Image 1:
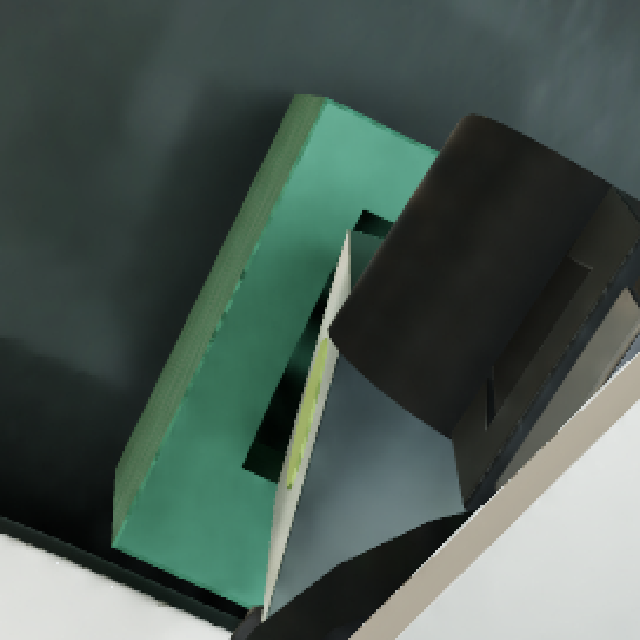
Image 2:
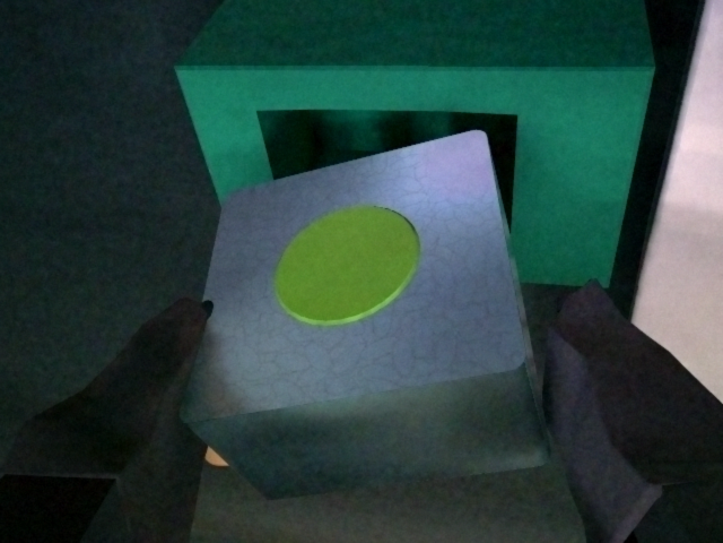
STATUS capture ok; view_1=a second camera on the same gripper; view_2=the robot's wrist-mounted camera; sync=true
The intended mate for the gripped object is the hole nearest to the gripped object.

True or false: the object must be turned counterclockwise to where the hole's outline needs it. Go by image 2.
False
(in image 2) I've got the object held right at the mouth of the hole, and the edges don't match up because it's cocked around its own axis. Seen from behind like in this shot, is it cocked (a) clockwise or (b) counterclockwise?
b
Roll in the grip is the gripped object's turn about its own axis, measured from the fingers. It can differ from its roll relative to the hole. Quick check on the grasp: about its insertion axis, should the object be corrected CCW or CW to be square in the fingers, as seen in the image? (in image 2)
CW
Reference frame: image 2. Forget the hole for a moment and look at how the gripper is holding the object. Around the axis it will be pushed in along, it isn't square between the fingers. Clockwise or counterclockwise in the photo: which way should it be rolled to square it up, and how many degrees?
clockwise, 16 degrees
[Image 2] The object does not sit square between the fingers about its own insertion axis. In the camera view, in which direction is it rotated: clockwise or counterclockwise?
Counterclockwise
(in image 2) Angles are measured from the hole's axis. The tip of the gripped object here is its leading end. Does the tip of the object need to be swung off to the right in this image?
Yes.
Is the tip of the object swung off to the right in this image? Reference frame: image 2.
No.
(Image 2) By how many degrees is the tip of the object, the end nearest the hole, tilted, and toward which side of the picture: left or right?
11° to the left
